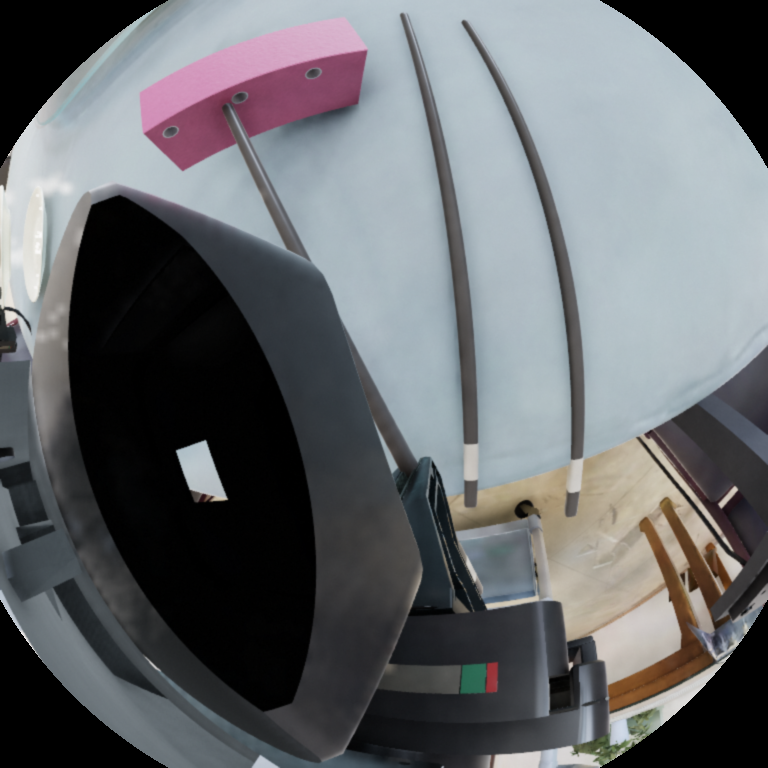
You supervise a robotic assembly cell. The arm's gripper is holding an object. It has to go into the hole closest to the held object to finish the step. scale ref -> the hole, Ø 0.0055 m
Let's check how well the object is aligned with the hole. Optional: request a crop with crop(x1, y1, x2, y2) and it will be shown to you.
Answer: crop(170, 50, 270, 150)
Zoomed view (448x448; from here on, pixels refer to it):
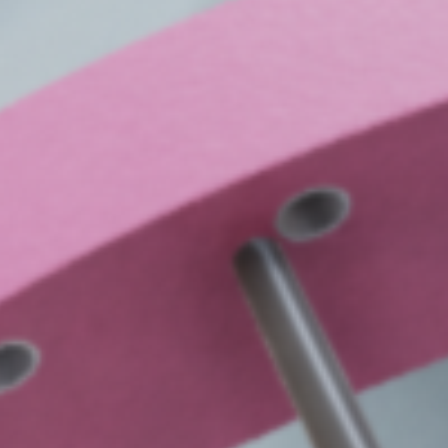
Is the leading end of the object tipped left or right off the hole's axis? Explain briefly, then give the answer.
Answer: Leading end at [252, 249]
20 mm back along its center line: [323, 400]
If it were straight, that would be at [300, 401]
The difference has a component of 22.6 px right
At about 12.96 px/mm, that's 22.6 / 12.96 = 1.7 mm
Its rear end leans asin(1.7 / 20) = 5° that way, so its leading end points left
Answer: Left
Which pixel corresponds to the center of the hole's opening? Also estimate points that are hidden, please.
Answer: [312, 213]
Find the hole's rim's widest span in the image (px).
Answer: 68
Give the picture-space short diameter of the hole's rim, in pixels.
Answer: 40
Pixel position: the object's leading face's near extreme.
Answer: [247, 234]
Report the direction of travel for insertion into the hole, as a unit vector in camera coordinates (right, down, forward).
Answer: [-0.36, -0.90, -0.25]
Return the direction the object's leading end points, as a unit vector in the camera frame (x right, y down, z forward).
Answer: [-0.43, -0.85, -0.32]
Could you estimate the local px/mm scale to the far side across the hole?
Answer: 7.3
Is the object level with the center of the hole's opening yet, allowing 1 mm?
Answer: Yes
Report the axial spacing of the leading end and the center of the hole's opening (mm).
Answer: 0.8
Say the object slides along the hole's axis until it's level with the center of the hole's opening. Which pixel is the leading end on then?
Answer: [250, 243]
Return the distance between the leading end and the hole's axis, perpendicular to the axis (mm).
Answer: 5.6
